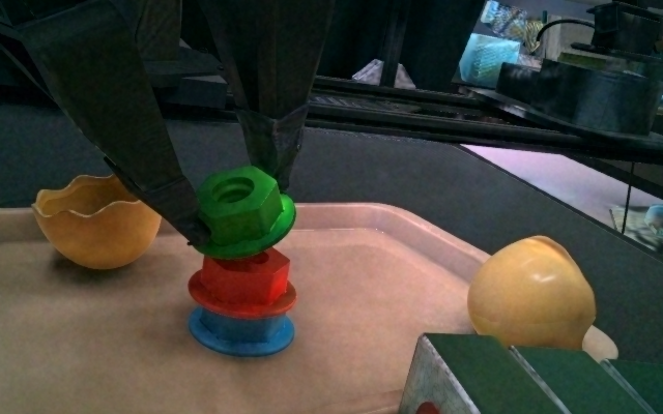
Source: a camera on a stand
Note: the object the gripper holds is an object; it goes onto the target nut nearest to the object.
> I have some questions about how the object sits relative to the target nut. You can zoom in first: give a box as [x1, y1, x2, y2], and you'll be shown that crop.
[150, 120, 330, 300]
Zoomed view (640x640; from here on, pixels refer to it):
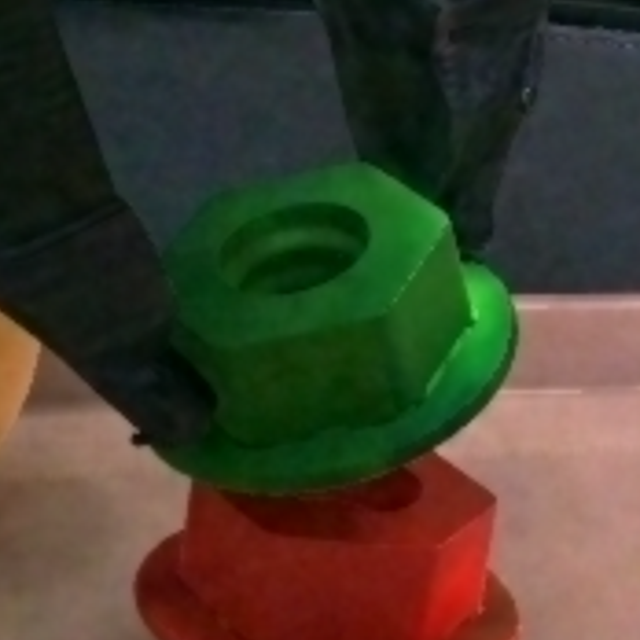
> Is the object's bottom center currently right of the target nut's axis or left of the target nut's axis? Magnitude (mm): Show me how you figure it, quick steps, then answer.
Bottom at [328, 367], target nut at [348, 479]
Gap along the axis ≈ 8.4 mm
Pushed straight on, it lands at [315, 454]
Its miss has a component of 35.9 px left
Scale that way ≈ 11.4 px/mm
Offset = 35.9 / 11.4 = 3.1 mm
So: left, 3.1 mm
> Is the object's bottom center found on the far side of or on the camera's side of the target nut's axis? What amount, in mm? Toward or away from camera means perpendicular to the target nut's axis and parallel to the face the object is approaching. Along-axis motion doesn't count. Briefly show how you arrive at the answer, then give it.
Bottom at [328, 367], target nut at [348, 479]
Gap along the axis ≈ 8.4 mm
Pushed straight on, it lands at [315, 454]
Its miss has a component of 19.8 px away from the camera
Scale that way ≈ 4.53 px/mm
Offset = 19.8 / 4.53 = 4.4 mm
So: far side, 4.4 mm
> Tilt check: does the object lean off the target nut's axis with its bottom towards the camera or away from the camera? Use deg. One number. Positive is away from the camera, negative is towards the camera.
18
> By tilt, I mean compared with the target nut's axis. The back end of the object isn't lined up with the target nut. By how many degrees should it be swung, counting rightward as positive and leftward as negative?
+19°
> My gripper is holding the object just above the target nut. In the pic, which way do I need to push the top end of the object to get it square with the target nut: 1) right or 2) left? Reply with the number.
1
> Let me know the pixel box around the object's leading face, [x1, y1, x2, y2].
[135, 250, 520, 500]
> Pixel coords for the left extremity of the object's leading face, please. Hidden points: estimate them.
[138, 389]
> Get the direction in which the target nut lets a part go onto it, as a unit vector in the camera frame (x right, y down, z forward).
[-0.18, 0.93, 0.31]
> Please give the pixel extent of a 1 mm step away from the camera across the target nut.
4.6
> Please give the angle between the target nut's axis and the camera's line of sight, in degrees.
66°
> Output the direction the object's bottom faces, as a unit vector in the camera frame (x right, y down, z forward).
[0.14, 0.79, 0.60]
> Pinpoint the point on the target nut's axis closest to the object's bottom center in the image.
[361, 390]
